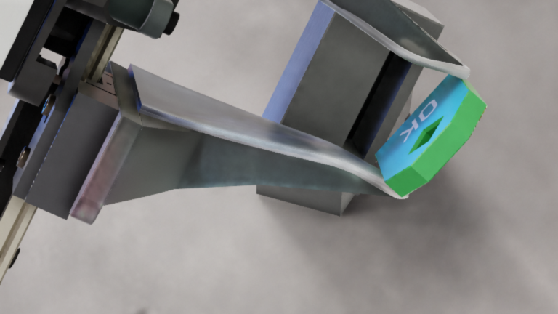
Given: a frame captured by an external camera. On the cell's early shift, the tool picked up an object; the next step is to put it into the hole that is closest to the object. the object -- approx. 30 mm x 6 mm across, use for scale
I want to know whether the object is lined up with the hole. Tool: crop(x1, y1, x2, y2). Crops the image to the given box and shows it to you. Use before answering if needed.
crop(280, 0, 540, 260)
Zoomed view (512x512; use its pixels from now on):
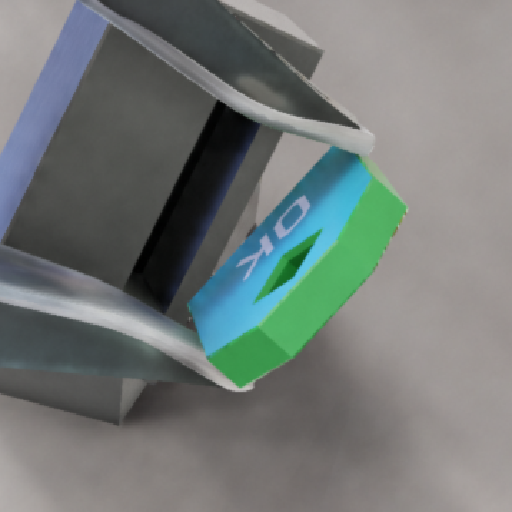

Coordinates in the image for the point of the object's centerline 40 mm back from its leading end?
(315, 299)

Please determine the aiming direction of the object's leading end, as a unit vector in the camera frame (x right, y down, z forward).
[-0.02, -0.21, 0.98]

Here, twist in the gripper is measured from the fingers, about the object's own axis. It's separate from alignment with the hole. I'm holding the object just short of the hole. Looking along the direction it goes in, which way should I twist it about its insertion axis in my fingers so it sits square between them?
Counterclockwise

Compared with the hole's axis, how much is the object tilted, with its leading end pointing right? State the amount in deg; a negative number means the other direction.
4

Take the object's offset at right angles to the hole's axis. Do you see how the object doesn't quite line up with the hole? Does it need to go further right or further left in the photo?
It needs to go further left.

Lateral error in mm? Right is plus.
7.3 mm

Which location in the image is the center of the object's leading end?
(280, 234)

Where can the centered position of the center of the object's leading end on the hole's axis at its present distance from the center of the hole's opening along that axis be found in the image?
(225, 252)

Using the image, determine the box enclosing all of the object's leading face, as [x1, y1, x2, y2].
[186, 133, 376, 333]

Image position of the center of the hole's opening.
(192, 205)

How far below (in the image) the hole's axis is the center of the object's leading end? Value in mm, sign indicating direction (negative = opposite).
-2.2

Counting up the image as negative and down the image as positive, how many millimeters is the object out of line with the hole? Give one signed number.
-2.2 mm

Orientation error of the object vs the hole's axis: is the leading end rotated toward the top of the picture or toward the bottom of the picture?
Down

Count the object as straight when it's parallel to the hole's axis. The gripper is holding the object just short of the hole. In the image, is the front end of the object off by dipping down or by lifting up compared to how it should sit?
down

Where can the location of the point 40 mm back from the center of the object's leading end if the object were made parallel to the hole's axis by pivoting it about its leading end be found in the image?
(339, 309)

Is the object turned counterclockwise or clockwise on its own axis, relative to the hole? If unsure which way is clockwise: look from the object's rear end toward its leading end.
Clockwise

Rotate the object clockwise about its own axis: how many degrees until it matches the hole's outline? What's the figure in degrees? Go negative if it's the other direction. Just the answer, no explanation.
-16

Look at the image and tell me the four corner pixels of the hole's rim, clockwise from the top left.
(220, 94), (265, 115), (165, 315), (119, 294)

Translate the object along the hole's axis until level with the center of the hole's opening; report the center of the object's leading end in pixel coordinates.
(245, 188)

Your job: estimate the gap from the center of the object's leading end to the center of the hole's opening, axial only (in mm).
28.2 mm
